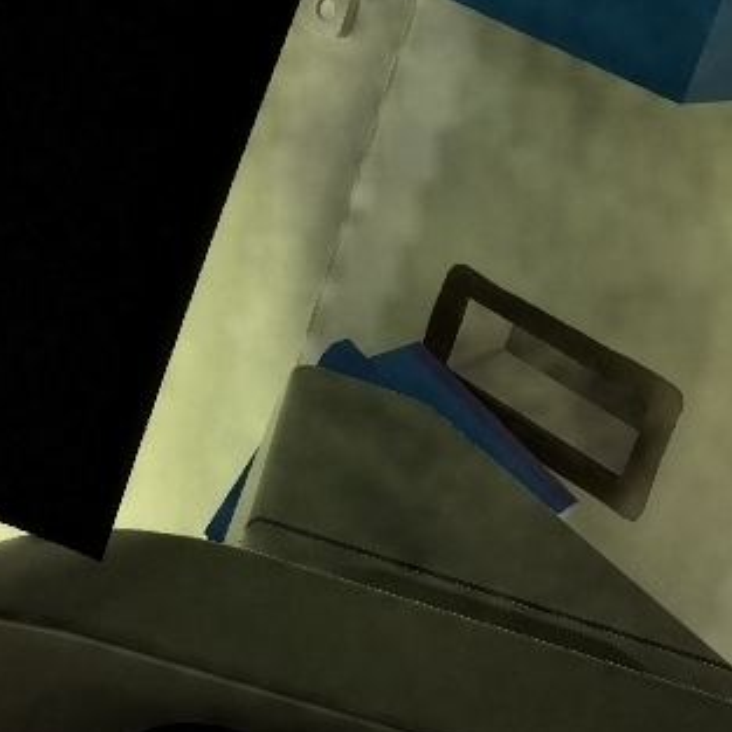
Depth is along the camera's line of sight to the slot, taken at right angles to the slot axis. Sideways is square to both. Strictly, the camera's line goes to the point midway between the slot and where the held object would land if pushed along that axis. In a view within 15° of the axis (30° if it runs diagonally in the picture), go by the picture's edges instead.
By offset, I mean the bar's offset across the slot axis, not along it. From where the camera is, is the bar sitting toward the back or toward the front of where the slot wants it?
back

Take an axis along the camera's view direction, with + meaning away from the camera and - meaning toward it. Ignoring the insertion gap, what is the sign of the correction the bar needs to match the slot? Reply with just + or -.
-

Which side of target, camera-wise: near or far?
Far.

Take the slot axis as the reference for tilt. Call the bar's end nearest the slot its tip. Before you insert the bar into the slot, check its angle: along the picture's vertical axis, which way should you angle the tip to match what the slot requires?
Down

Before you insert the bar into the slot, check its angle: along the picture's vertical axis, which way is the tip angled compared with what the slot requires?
Up

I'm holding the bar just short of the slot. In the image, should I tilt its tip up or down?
Down

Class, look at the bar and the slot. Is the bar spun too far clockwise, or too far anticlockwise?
clockwise

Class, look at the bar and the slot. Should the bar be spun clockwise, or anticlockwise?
anticlockwise

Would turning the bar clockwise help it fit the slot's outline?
No.

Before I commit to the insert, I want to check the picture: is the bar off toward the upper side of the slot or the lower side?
It's off toward the lower side in the picture.
